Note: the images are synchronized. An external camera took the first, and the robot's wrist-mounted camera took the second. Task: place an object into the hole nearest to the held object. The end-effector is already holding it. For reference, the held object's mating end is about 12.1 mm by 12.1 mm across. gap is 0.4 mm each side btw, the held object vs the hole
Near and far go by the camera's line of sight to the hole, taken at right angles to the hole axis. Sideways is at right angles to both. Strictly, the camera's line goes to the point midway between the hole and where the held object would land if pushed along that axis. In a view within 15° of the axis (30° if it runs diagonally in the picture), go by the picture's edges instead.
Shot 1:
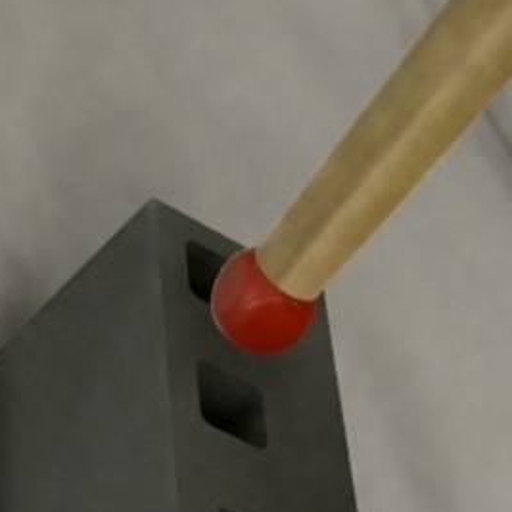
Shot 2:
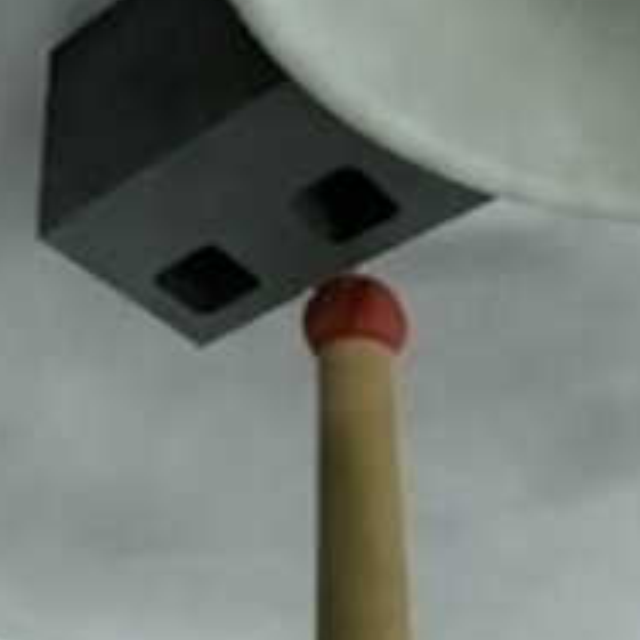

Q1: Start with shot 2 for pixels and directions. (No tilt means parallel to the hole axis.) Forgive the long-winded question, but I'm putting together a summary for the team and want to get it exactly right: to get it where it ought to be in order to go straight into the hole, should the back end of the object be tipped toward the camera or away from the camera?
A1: Toward

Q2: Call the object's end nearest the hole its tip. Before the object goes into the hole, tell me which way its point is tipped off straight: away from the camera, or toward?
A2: Toward

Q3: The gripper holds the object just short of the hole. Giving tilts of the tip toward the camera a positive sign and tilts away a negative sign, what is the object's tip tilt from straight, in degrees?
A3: +7.4°

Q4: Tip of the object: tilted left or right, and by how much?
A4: Right by 2.3°

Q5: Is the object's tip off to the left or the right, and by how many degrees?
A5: The right, 2.3°

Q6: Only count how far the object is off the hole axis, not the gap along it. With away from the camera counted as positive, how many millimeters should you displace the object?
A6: -7.5 mm

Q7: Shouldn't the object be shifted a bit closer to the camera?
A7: Yes

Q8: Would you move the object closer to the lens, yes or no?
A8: Yes
